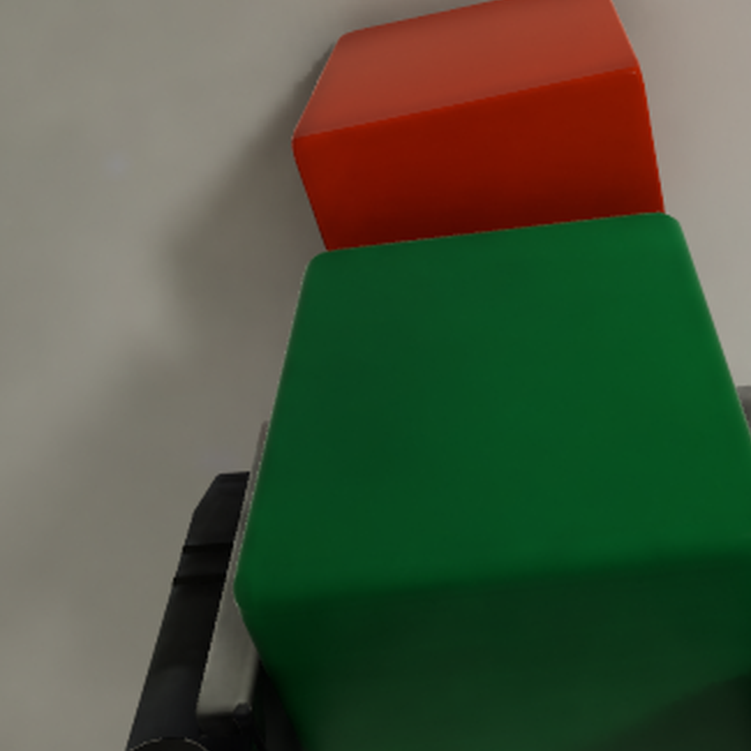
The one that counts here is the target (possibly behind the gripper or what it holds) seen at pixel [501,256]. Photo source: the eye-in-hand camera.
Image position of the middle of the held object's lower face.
(511, 365)
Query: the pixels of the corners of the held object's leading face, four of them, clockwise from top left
(304, 246), (676, 203), (683, 463), (378, 496)
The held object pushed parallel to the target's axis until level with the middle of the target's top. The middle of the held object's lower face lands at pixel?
(510, 338)
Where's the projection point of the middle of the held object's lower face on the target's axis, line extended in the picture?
(501, 280)
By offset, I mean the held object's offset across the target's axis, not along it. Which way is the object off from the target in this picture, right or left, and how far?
Right, 1.1 mm
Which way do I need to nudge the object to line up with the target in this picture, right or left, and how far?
Left, 1.1 mm
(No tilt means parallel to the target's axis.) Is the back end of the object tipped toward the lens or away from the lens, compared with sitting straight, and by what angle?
Away from the lens, 6.5°
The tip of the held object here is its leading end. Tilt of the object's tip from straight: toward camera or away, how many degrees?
Toward, 6.5°
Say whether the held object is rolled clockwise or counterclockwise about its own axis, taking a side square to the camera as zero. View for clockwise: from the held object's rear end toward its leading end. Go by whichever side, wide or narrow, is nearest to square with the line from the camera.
counterclockwise
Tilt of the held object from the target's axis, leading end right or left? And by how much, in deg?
left, 0.7°
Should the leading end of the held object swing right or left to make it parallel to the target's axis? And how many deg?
right, 0.7°
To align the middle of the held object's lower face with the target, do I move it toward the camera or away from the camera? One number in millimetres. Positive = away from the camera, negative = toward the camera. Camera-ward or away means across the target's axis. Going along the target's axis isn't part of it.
-14.4
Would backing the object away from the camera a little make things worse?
Yes
